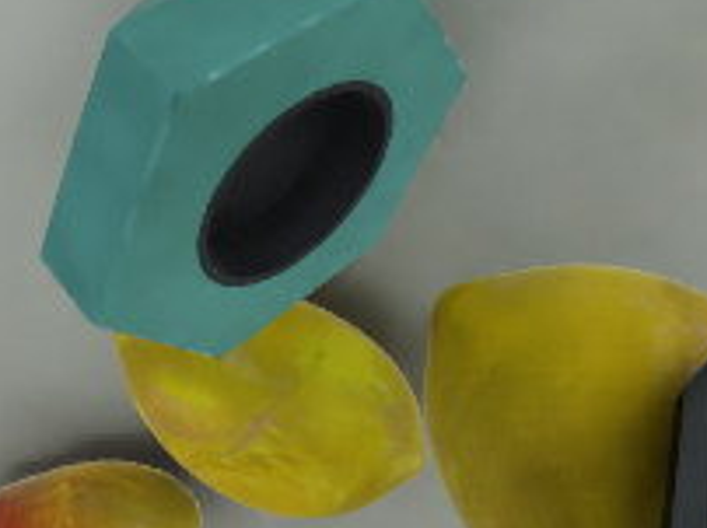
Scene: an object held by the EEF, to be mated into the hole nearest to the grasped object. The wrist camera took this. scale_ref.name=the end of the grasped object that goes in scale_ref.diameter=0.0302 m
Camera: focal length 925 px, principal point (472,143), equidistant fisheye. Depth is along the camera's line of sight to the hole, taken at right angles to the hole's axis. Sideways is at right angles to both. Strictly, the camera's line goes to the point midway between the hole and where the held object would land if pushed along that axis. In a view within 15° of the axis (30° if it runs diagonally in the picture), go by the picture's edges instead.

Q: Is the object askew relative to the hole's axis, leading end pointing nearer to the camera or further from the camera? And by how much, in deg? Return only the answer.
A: nearer, 8 degrees

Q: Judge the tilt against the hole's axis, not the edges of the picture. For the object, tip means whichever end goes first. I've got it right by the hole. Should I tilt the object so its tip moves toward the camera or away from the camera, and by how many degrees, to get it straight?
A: Tip away from the camera, 8°
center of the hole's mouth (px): (300,188)
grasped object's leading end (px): (440,294)
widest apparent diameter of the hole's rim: 232 px
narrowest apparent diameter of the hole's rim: 111 px
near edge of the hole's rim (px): (254,146)
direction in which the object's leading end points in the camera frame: [-0.75, -0.62, 0.24]
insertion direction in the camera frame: [-0.72, -0.58, 0.38]
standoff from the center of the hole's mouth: 28 mm
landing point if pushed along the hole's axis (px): (309,176)
